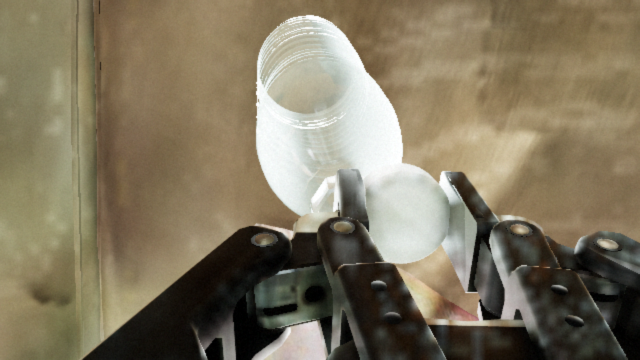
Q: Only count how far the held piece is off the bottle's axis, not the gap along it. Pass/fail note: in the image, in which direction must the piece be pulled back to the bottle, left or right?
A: Left
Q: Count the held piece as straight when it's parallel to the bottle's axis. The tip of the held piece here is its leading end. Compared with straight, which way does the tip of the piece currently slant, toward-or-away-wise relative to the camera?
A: Away from the camera
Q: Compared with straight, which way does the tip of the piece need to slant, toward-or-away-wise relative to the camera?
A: Toward the camera
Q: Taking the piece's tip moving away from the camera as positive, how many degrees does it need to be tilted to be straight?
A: -13°
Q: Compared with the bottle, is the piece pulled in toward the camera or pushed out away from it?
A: Pulled in
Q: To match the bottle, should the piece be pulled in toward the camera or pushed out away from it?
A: Pushed out
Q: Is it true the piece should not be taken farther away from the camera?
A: No
